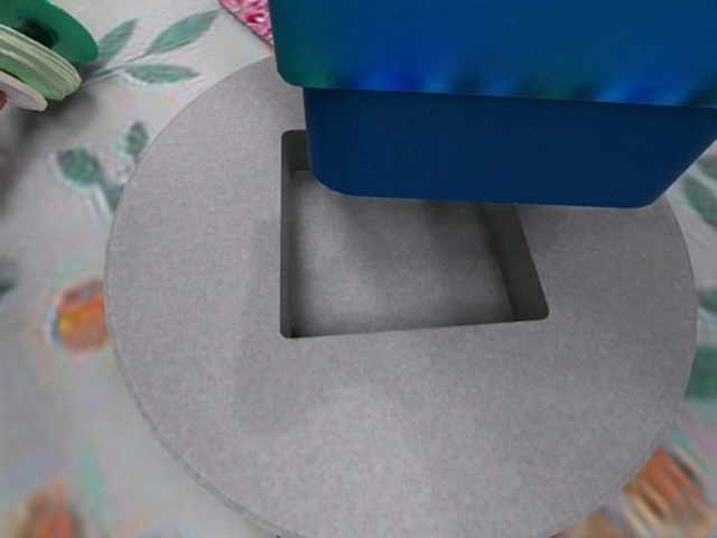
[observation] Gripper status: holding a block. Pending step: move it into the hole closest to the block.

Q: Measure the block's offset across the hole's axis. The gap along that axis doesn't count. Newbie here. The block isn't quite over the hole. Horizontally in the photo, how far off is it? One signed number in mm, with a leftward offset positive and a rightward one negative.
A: -7 mm
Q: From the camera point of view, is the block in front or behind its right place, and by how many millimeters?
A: Behind, 11 mm
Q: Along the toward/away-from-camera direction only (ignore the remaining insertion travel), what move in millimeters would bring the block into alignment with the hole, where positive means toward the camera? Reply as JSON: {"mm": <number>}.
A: {"mm": 11}
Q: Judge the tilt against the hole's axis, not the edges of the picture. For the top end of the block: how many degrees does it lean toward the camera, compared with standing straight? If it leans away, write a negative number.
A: -9°
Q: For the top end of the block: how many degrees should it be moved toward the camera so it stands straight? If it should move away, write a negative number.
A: +9°
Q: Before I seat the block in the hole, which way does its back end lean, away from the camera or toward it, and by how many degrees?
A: Away from the camera, by 9 degrees.
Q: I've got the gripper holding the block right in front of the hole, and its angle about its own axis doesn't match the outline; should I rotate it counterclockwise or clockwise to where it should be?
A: Rotate it 7° counterclockwise.
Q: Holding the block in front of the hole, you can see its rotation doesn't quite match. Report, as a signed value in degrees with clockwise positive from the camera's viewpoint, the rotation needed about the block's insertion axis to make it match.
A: -7 degrees
